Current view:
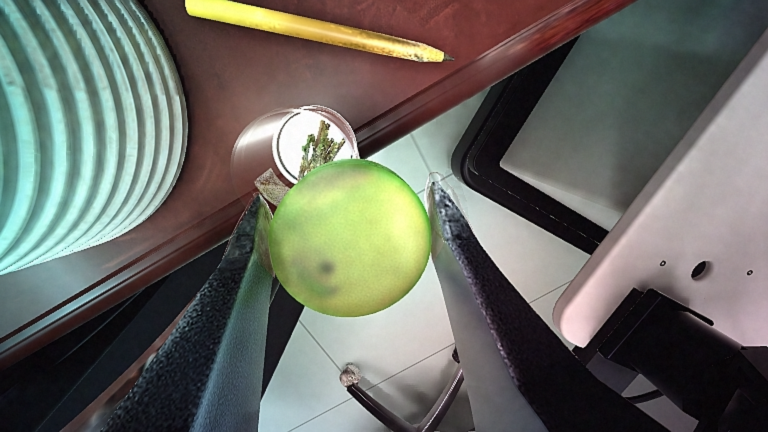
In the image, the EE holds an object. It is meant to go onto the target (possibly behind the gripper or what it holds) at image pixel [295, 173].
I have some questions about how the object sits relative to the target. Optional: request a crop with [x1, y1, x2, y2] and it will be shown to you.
[180, 40, 530, 390]
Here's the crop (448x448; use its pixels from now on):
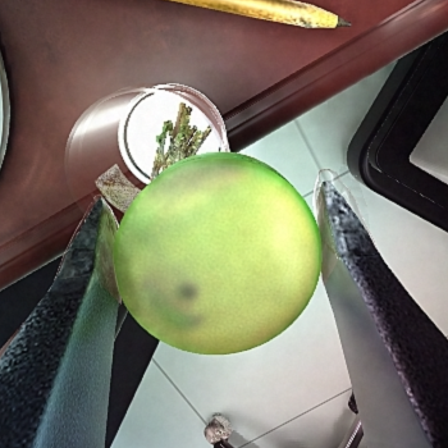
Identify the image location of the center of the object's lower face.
[220, 242]
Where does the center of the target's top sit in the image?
[148, 171]
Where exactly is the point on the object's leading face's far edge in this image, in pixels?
[203, 322]
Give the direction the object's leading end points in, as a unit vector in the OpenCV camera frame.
[-0.12, -0.26, 0.96]
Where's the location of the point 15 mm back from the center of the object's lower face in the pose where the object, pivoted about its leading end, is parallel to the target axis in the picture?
[222, 264]
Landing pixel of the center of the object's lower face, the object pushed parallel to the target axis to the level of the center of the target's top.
[219, 229]
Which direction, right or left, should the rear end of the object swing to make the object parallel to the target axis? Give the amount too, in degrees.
Right, 1°
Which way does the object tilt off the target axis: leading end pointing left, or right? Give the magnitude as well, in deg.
Right, 1°
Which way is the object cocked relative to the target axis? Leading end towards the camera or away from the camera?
Away
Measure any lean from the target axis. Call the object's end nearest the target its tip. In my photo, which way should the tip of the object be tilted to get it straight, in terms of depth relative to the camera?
Toward the camera
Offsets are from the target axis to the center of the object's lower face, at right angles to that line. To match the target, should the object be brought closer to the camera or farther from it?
Closer
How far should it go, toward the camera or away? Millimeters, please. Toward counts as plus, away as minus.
+13.1 mm
